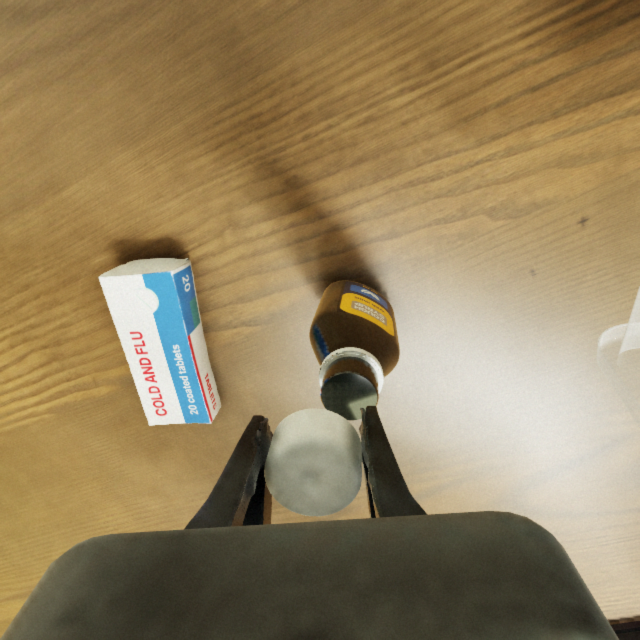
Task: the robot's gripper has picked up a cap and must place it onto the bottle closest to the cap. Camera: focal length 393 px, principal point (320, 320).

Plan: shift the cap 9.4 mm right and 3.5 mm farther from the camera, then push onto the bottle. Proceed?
No. Swing the cap's rear end 3 deg left and 5 deg farther from the camera, pivoting on its leading end. Then make that move, and slide it straight on.
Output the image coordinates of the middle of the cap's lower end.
(316, 447)
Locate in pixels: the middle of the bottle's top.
(349, 397)
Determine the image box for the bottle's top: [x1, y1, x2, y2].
[319, 371, 378, 421]
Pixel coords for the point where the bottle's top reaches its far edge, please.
(345, 421)
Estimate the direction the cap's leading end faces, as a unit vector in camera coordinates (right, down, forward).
[0.07, -0.31, 0.95]
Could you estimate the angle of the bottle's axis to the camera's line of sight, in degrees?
34
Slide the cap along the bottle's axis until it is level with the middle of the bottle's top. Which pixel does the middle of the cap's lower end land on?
(328, 387)
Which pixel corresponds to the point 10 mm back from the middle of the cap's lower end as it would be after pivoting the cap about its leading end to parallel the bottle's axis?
(312, 469)
